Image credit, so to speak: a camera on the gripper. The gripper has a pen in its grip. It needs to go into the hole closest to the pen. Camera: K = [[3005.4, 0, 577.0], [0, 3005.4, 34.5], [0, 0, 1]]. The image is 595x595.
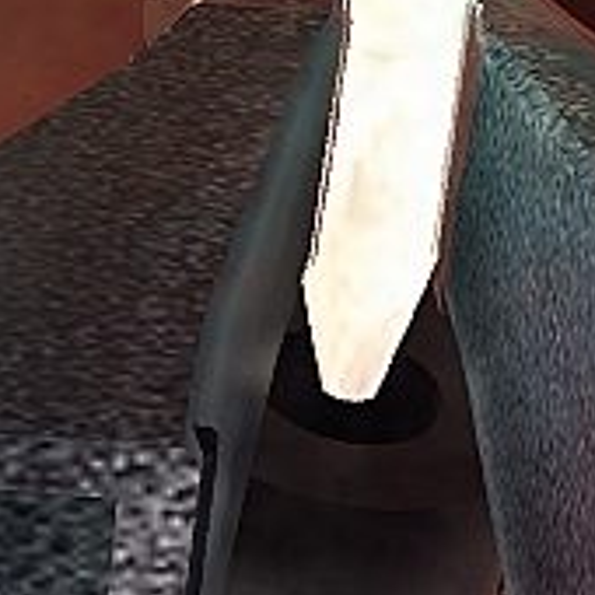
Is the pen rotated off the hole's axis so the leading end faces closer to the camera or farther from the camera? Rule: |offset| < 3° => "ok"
Closer

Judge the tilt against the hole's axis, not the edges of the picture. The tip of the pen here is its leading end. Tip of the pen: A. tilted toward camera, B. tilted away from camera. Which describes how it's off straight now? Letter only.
A

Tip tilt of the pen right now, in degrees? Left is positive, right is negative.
-6°

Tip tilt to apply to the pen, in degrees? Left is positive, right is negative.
+6°

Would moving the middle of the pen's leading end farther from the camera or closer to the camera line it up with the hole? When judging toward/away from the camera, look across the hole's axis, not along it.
Farther

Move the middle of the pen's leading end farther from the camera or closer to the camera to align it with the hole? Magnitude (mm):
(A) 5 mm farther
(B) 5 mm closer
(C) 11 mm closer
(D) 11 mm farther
A

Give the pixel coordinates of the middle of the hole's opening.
(348, 385)

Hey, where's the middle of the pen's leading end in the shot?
(349, 387)

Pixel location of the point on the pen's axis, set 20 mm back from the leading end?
(386, 98)

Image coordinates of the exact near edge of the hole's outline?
(333, 440)

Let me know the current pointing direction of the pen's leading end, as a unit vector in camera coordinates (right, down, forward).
[-0.14, 0.93, 0.34]

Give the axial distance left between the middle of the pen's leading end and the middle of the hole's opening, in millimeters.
3 mm

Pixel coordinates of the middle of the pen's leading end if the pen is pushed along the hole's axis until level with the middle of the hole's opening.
(338, 429)

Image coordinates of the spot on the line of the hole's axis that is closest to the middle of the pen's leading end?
(358, 344)
